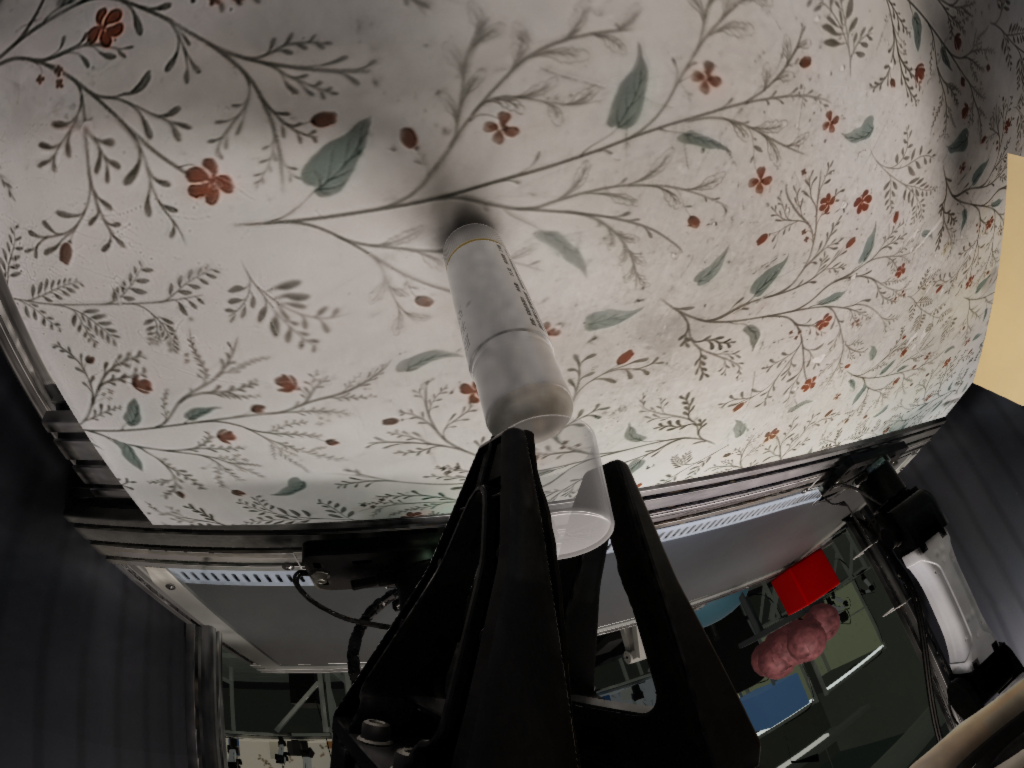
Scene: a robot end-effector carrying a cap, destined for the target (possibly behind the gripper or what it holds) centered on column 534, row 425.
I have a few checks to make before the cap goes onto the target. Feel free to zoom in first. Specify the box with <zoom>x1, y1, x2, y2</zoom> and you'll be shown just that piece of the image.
<zoom>440, 400, 630, 590</zoom>
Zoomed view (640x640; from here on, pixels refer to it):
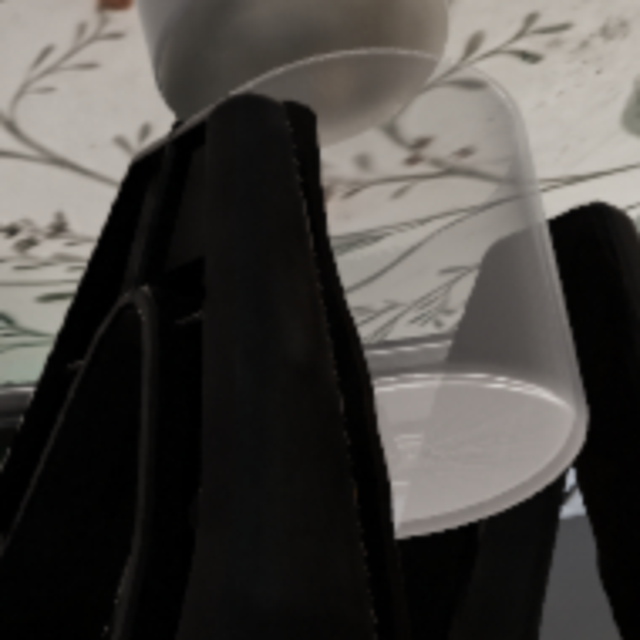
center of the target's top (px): [316, 84]
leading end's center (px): [354, 163]
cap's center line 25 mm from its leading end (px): [400, 464]
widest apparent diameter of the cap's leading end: 349 px
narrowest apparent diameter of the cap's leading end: 208 px
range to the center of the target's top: 11.6 cm
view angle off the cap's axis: 53 degrees
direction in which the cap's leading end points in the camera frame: [-0.08, -0.70, 0.71]
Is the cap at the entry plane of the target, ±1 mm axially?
no
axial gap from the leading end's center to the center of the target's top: 5.9 mm
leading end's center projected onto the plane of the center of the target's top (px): [333, 103]
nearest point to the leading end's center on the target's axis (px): [337, 145]
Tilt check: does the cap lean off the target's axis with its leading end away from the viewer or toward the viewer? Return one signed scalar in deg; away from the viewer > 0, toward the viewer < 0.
3
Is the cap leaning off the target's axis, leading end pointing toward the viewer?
no
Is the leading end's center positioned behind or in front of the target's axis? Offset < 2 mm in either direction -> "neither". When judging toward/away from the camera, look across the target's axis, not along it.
behind
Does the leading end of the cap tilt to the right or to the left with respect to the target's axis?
right
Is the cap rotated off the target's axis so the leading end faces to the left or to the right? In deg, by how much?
right, 8 degrees
